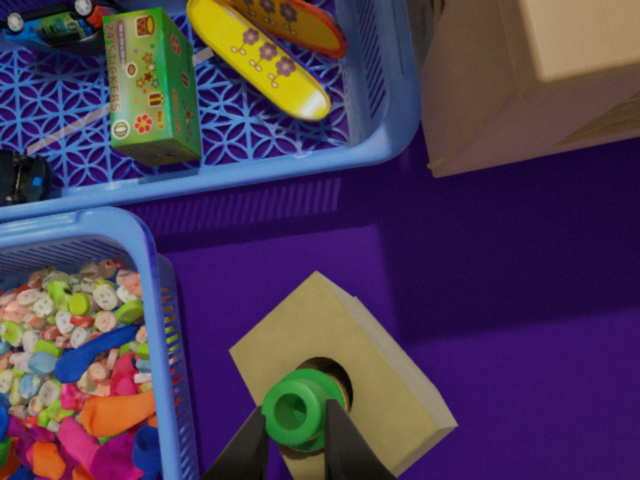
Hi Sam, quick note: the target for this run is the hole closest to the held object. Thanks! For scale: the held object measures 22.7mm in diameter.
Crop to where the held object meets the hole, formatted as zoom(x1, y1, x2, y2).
zoom(200, 250, 430, 480)
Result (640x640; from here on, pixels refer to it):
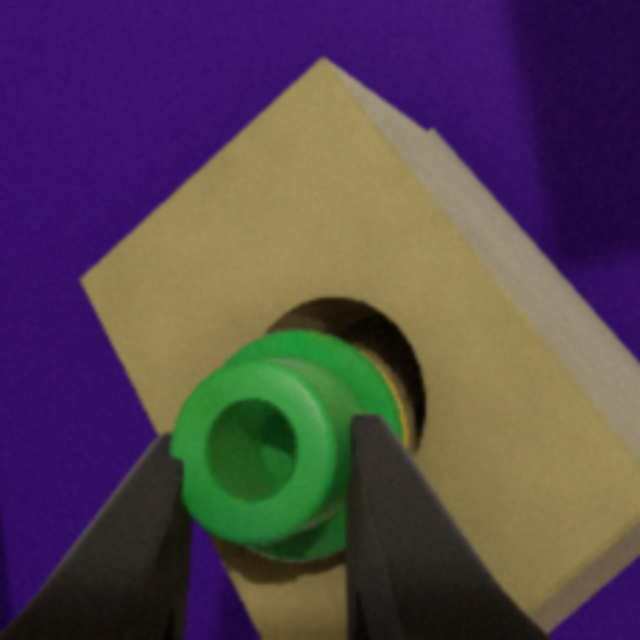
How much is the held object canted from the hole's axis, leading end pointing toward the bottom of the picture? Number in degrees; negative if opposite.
-2
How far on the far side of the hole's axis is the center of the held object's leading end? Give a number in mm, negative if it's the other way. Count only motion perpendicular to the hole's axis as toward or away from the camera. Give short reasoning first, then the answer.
Leading end at (311, 438), hole at (329, 402)
Gap along the axis ≈ 4.6 mm
Pushed straight in, it lands at (328, 439)
Its miss has a component of 0.9 px nearer to the camera
Scale that way ≈ 7.56 px/mm
Offset = 0.9 / 7.56 = 0.1 mm
=> -0.1
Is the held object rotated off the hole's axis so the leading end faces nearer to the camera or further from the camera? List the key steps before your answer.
If it were straight, the held object would be seen about 26° from end-on
It's seen about 10° from end-on
Its rear end leans 26 - 10 = 16° nearer to the camera, so its leading end points further from the camera
=> further
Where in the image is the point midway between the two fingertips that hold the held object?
(269, 477)
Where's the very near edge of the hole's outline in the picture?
(426, 408)
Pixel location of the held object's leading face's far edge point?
(216, 432)
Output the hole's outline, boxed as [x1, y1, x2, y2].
[240, 296, 425, 516]
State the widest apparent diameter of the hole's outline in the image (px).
220 px
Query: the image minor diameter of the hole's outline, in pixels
185 px
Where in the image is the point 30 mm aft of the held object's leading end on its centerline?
(254, 449)
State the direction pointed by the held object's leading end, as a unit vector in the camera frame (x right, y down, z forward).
[0.15, 0.36, 0.92]
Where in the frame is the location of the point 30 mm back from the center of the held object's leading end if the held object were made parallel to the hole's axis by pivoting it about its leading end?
(169, 433)
